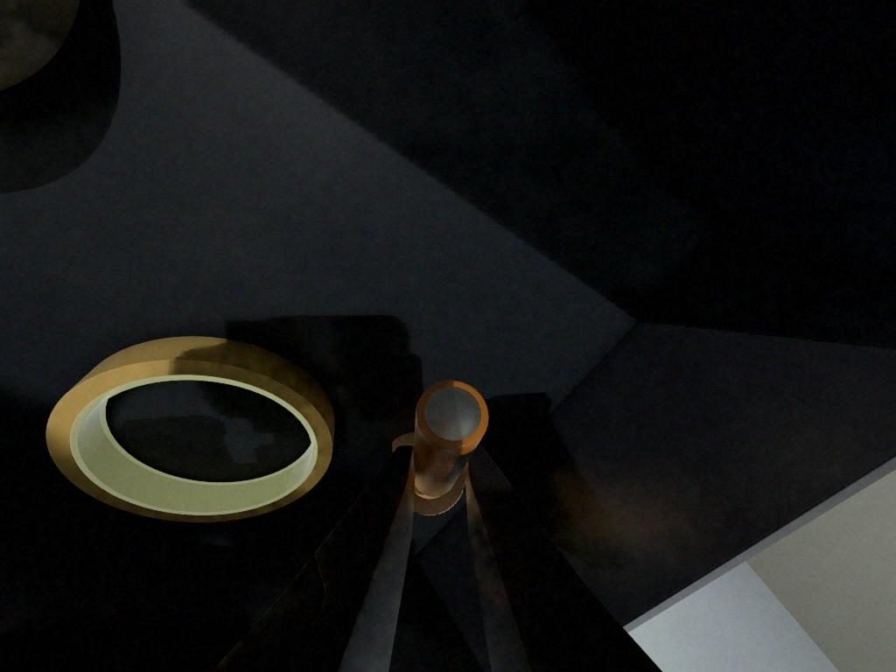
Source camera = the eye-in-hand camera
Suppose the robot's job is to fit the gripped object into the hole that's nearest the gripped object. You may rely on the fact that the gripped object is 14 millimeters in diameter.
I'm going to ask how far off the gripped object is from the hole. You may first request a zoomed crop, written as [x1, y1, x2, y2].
[380, 400, 490, 510]
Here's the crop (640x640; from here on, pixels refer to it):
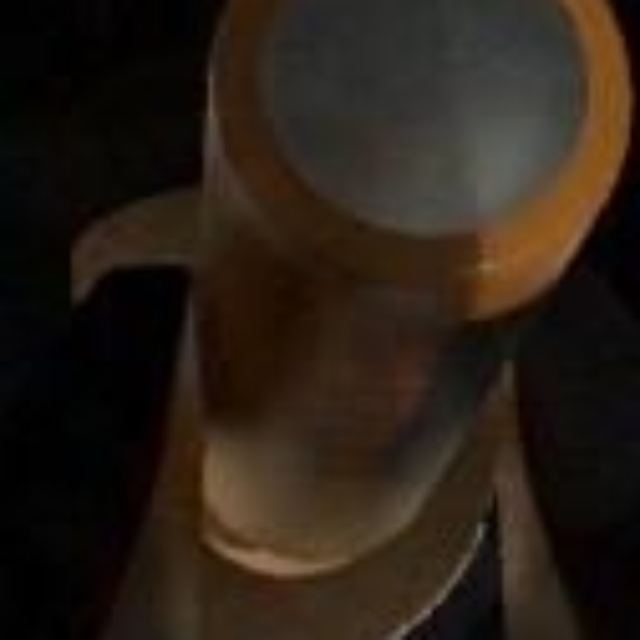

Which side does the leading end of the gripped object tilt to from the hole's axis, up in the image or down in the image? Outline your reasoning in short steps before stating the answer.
Leading end at (314, 426)
50 mm back along its center line: (424, 74)
If it were straight, that would be at (474, 402)
The difference has a component of 330.1 px up in the image
At about 32.91 px/mm, that's 330.1 / 32.91 = 10.0 mm
Its tail end leans asin(10.0 / 50) = 12° that way, so its leading end points down in the image
Answer: Down

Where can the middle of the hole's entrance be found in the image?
(295, 433)

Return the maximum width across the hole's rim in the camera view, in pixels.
276 px

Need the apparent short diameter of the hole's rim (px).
251 px

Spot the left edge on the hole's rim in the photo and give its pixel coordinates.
(167, 433)

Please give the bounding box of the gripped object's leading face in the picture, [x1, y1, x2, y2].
[187, 298, 439, 565]

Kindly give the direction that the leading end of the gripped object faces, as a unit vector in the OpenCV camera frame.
[-0.11, 0.58, 0.81]

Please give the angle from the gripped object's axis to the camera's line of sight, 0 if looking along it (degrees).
13°

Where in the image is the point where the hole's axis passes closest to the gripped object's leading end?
(311, 431)

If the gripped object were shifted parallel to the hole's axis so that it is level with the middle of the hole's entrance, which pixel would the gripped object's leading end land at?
(298, 429)
